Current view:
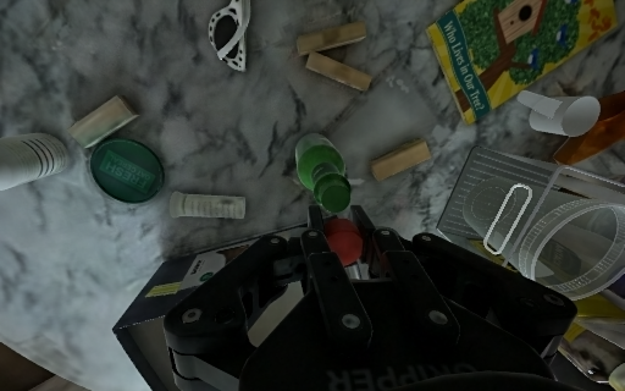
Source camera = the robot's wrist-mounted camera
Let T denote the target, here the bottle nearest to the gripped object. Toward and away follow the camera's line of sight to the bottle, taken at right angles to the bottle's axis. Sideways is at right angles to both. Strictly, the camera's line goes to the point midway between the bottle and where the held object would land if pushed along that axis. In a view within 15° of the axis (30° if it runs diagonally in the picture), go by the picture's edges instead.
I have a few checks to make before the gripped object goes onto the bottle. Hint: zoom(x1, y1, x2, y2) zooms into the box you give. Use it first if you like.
zoom(280, 150, 410, 280)
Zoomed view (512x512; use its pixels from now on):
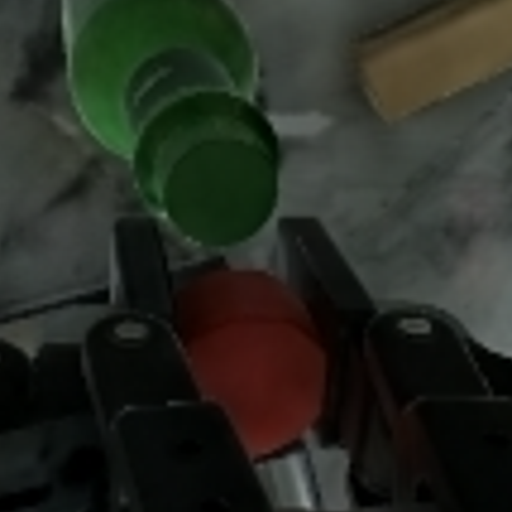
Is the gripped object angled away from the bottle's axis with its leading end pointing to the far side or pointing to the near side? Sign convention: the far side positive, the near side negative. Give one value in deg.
-1
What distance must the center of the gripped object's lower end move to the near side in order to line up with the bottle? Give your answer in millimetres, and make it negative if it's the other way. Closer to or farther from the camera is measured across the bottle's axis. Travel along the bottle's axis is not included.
9.9
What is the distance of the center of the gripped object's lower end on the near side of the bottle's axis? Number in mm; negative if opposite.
-9.9
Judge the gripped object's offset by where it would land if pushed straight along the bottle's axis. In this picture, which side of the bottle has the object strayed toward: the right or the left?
It has strayed toward the left.
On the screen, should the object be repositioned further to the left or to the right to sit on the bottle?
It should be repositioned further to the right.
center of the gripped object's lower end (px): [231, 336]
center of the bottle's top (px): [221, 194]
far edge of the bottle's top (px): [240, 244]
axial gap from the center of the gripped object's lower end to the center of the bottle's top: 28.5 mm
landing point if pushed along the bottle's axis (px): [203, 255]
